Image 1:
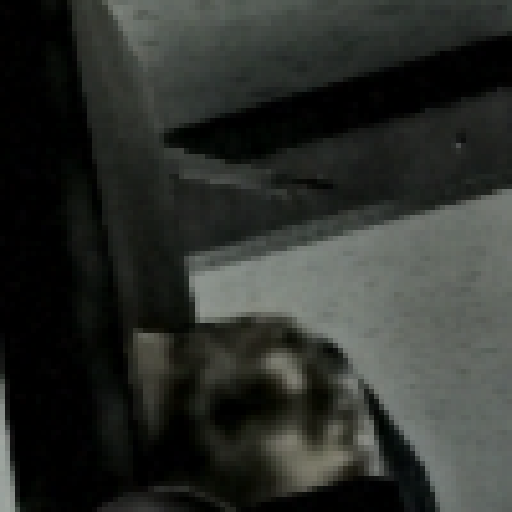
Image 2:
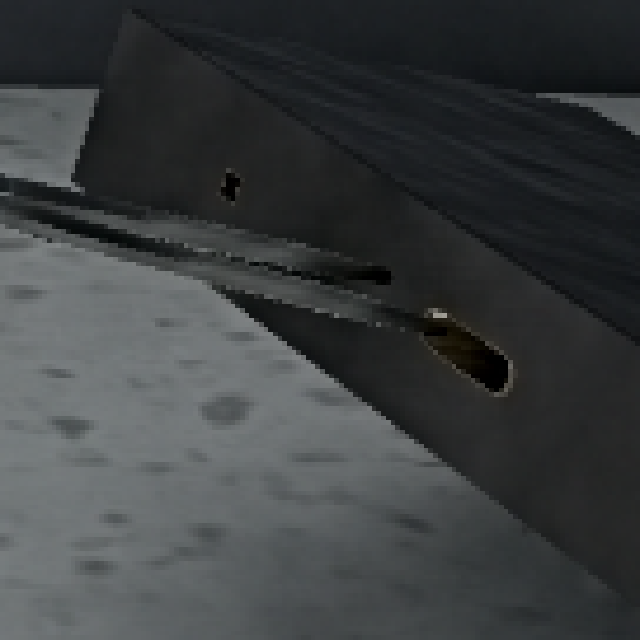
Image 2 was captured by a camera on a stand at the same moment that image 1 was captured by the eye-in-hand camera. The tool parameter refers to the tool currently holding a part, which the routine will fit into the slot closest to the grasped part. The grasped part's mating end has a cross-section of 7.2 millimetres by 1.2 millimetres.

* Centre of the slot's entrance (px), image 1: (294, 186)
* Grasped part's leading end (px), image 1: (311, 190)
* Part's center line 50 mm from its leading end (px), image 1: (261, 180)
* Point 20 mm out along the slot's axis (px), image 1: (275, 174)
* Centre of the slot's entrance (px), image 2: (465, 351)
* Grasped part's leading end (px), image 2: (414, 303)
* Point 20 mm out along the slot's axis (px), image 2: (129, 292)
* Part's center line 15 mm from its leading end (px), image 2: (172, 243)
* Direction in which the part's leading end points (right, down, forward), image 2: [0.80, 0.27, 0.54]
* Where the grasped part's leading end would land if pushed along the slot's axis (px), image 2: (449, 309)
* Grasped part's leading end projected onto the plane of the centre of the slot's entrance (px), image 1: (313, 191)
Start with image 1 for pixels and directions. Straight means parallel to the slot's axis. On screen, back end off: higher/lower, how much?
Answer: Lower, 3°
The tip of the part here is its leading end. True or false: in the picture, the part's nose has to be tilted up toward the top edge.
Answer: False
